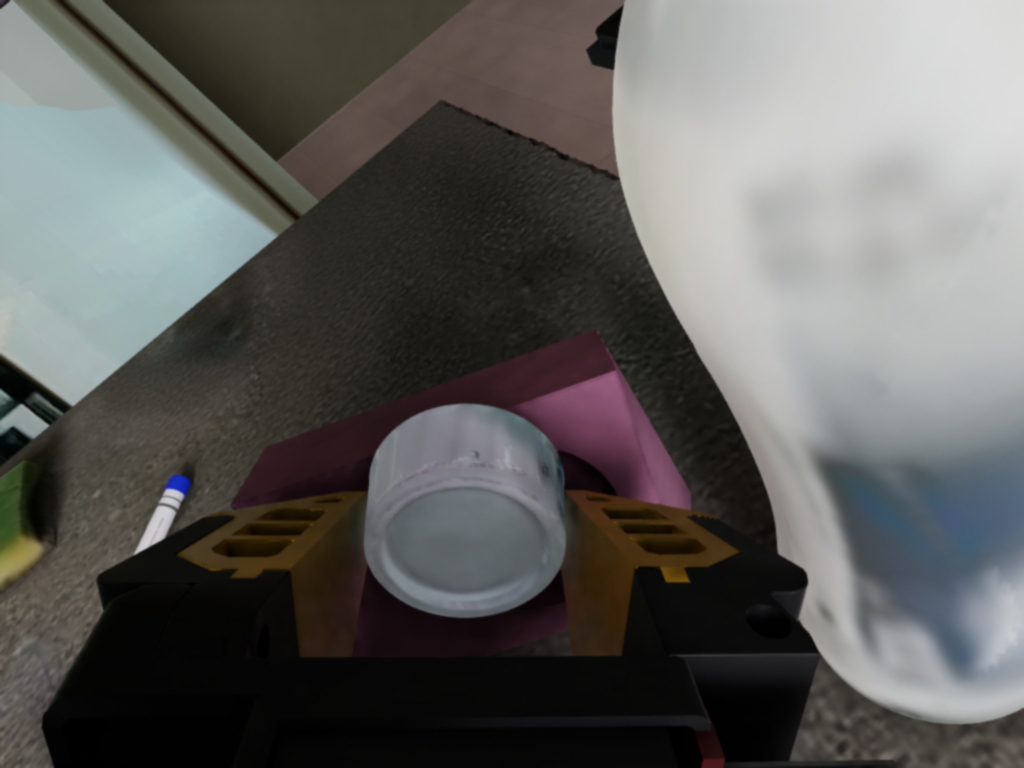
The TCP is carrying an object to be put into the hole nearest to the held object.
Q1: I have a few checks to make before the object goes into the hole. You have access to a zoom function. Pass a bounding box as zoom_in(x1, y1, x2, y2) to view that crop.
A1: zoom_in(180, 110, 750, 680)
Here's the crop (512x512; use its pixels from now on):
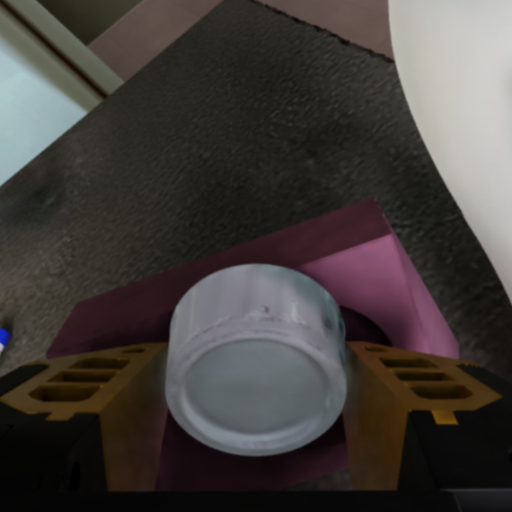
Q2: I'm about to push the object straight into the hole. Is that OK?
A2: Not yet. Swing the object's tail end 9.0 degrees toward the camera, pivoting on its leading end. Move the object 1.45 cm right and 1.95 cm away from the camera. Then guide it straight in.
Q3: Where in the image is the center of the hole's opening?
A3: [312, 379]
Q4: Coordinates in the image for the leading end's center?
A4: [258, 334]
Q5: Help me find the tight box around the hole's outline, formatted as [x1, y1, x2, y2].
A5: [225, 302, 398, 448]
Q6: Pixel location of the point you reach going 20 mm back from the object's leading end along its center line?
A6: [256, 389]
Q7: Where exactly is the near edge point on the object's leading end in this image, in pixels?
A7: [253, 262]
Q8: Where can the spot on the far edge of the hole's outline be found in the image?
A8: [314, 448]
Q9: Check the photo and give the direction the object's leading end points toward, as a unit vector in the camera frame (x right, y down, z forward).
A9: [-0.03, -0.53, 0.85]
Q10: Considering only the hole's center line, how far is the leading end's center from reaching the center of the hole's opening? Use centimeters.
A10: 0.68 cm
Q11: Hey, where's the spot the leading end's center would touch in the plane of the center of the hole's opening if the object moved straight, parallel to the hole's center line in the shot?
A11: [258, 322]
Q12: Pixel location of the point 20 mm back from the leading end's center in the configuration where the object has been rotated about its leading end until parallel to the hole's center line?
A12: [256, 378]
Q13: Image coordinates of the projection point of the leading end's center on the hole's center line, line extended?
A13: [314, 393]
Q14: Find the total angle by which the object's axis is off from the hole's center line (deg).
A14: 9.0 degrees
